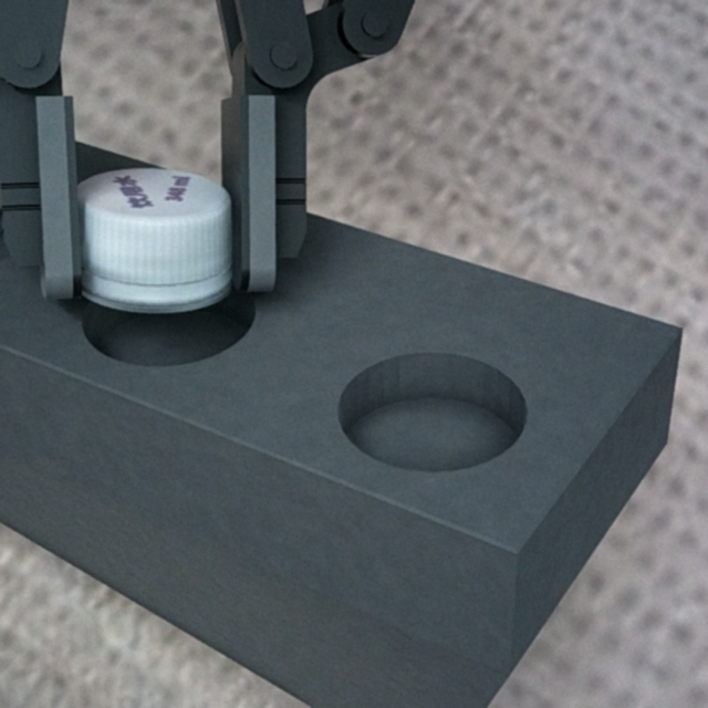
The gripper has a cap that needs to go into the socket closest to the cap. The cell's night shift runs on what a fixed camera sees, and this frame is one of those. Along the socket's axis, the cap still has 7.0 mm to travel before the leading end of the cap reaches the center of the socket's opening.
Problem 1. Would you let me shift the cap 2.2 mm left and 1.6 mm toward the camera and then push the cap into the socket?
Not yet. That move goes the wrong way. Swing the cap's tail end 7° left and 11° toward the camera, pivoting on its leading end. Move the cap 2.2 mm right and 1.6 mm toward the camera. Then guide it straight in.
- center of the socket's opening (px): (169, 313)
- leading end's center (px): (154, 281)
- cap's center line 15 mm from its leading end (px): (155, 209)
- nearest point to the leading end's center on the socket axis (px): (165, 284)
